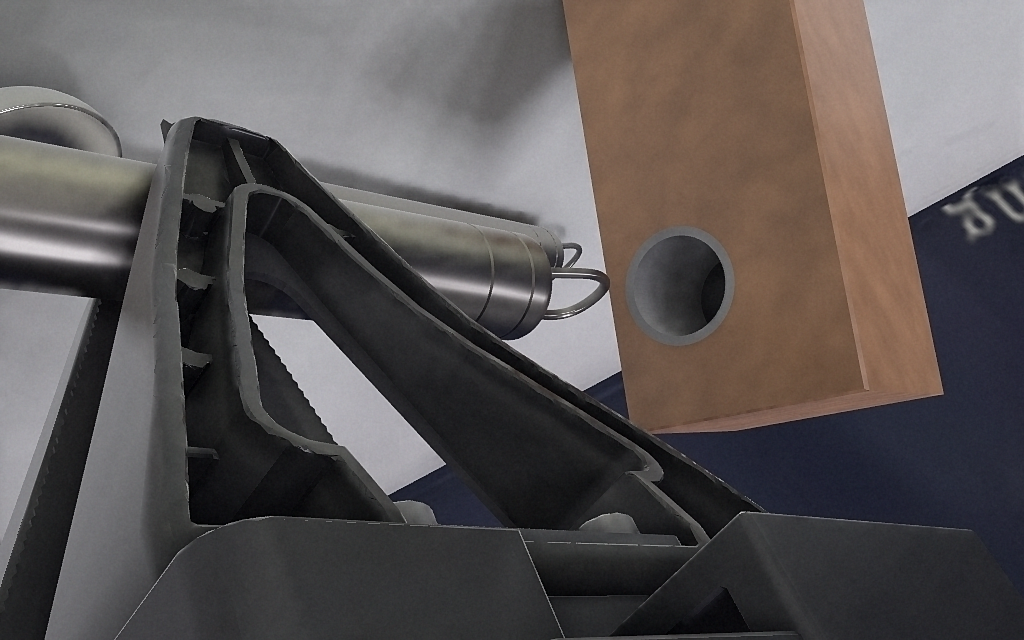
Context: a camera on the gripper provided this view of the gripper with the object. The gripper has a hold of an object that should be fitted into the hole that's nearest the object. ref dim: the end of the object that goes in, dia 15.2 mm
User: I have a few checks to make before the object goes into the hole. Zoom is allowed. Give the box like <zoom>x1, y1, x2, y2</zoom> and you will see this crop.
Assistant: <zoom>370, 80, 780, 490</zoom>
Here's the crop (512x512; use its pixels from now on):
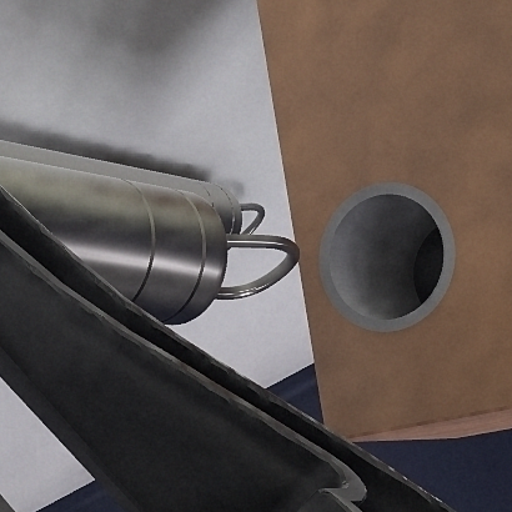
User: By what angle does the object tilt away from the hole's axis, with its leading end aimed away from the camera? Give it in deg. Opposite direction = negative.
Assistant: -13
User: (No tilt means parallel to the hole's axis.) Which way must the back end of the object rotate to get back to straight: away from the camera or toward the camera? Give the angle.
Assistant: Toward the camera, 13°
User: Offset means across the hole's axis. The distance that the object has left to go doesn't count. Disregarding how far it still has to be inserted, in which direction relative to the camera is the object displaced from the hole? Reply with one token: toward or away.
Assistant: away
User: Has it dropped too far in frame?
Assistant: Yes
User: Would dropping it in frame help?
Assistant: No
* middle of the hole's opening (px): [385, 256]
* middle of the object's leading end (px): [283, 273]
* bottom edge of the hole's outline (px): [374, 319]
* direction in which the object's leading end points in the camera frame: [0.72, 0.09, 0.69]
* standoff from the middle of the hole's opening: 23 mm
